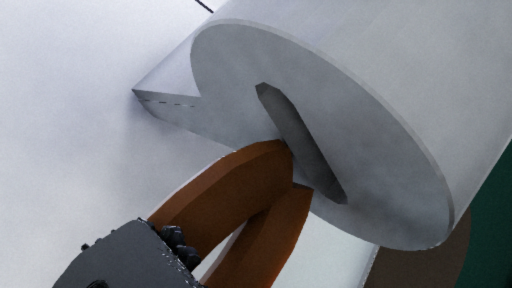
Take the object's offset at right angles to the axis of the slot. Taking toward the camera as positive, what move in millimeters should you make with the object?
9.1 mm

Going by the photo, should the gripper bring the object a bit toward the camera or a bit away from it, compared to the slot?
A bit toward the camera, 9.1 mm.
